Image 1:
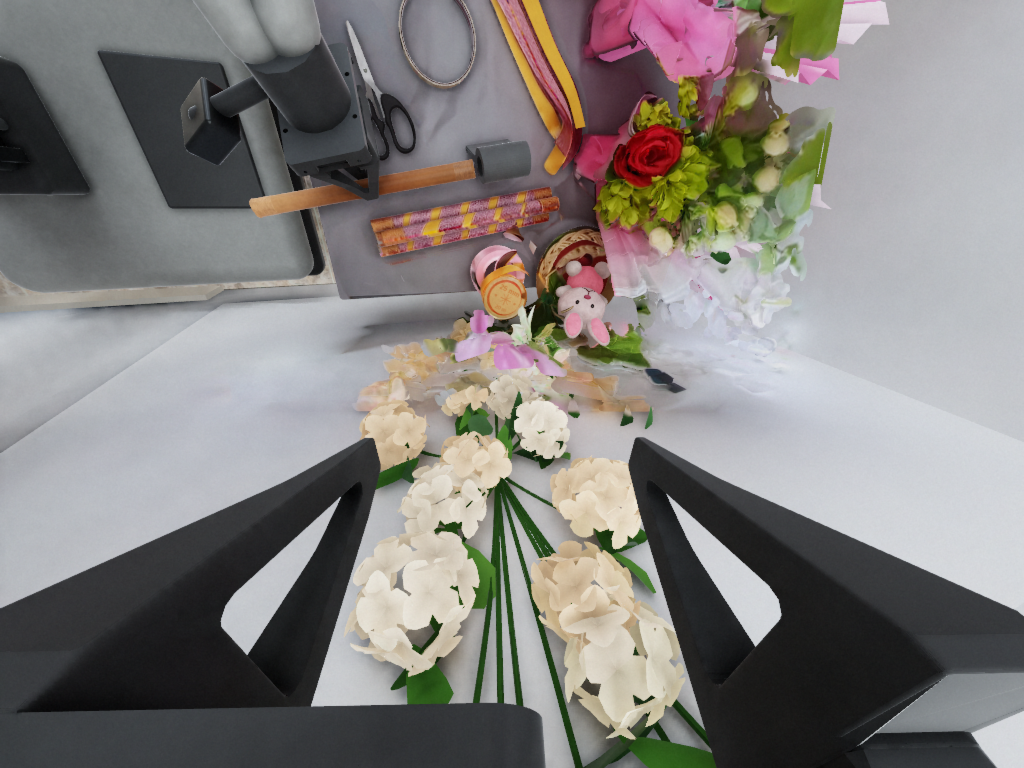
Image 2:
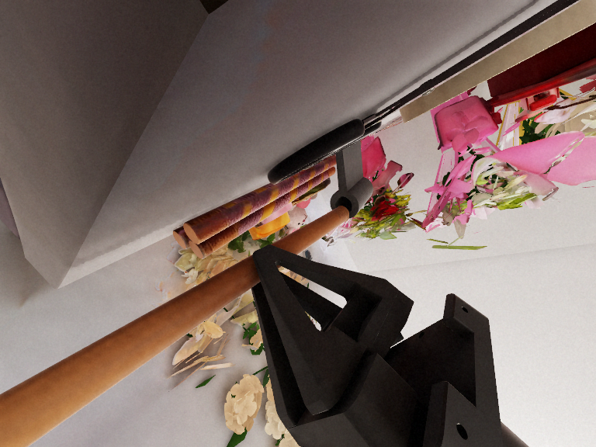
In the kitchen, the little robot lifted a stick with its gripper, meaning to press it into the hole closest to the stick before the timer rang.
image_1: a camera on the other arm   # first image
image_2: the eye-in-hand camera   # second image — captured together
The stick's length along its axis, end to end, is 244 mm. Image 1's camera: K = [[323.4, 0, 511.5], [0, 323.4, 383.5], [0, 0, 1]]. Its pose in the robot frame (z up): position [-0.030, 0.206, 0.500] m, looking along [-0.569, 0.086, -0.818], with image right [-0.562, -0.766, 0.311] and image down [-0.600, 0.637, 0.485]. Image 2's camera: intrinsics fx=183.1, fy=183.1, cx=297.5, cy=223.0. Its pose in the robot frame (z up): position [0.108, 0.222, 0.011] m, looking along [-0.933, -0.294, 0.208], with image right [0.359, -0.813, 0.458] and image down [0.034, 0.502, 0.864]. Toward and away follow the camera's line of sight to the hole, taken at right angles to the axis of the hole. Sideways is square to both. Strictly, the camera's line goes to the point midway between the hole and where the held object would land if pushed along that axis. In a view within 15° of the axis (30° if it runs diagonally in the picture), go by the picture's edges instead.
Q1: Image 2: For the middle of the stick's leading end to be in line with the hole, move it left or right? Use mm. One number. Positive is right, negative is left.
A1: -5.4
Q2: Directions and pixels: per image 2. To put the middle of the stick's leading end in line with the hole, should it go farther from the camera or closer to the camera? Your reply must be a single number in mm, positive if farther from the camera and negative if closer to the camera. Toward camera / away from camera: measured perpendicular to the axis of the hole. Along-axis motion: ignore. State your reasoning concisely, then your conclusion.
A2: Image 2: leading end at (342, 213), hole at (343, 205)
Image 1: leading end at (474, 168), hole at (479, 166)
Let g be the gap along the axis, d the offset away from image 2's camera, and s the offset to the right in image 2
s ≈ 5.4 mm
In image 2 it looks 8.0 mm out along the axis: 0.53 g + 0.85 d - 0.02 s = 8.0
In image 1 it looks 6.8 mm out along the axis: 0.97 g - 0.11 d - 0.21 s = 6.8
Solving: g = 8.6 mm, d = 4.1 mm
Answer: -4.1
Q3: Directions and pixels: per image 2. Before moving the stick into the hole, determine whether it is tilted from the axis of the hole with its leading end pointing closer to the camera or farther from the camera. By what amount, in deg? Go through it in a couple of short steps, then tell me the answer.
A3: Leading end at (342, 213)
50 mm back along its center line: (318, 228)
If it were straight, that would be at (321, 236)
The difference has a component of 2.5 px closer to the camera
At about 0.77 px/mm, that's 2.5 / 0.77 = 3.2 mm
Its back end leans asin(3.2 / 50) = 4° that way, so its leading end points farther from the camera
Answer: farther, 4°
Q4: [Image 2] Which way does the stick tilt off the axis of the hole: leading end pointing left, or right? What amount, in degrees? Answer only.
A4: right, 8°
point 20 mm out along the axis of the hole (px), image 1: (463, 169)
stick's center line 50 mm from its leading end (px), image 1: (430, 176)
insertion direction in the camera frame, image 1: [0.94, -0.29, 0.18]
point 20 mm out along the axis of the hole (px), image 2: (336, 212)
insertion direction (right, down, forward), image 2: [0.56, -0.46, 0.69]
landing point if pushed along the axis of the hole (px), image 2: (345, 210)
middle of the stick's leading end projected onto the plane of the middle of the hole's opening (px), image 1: (481, 167)
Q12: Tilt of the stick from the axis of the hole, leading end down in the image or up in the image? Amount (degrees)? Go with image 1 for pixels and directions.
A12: 0°
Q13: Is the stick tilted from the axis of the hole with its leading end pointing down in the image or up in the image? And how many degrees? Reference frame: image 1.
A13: 0°
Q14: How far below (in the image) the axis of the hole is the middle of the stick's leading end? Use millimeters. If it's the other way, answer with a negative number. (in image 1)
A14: 1.2
